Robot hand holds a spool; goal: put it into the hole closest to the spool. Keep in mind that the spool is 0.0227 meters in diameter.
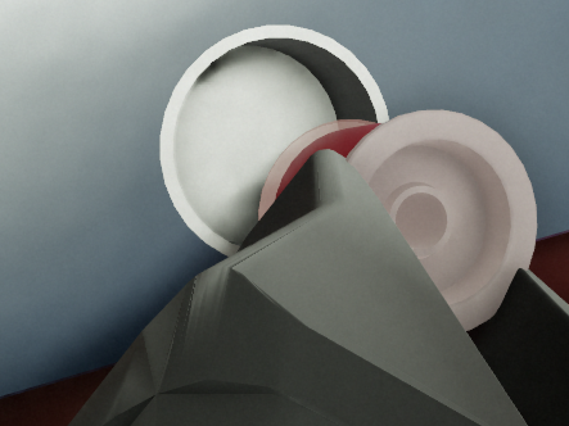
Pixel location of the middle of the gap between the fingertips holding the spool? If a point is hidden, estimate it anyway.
x=389, y=250

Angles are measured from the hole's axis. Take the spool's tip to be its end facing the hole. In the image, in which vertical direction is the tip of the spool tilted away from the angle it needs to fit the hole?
Down

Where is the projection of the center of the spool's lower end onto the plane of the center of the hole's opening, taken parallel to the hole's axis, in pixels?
x=345, y=214

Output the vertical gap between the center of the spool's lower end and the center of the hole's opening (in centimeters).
0.14 cm

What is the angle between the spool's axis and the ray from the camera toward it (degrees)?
19°

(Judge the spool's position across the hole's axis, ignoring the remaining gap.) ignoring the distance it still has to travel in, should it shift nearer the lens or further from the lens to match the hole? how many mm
nearer the lens, 9.3 mm

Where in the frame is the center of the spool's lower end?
x=349, y=214

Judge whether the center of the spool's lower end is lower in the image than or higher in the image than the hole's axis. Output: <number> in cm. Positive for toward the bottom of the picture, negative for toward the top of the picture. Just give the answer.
0.74

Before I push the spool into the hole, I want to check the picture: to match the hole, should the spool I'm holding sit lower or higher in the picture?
higher

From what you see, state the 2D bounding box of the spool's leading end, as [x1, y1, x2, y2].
[256, 119, 436, 312]

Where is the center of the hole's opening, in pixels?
x=279, y=143

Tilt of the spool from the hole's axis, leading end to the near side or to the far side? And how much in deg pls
0°

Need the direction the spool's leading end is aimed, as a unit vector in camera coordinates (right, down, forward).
[-0.38, 0.15, 0.91]

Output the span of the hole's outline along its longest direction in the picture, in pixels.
216 px

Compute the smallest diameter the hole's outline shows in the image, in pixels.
205 px

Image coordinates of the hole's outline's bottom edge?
x=265, y=252
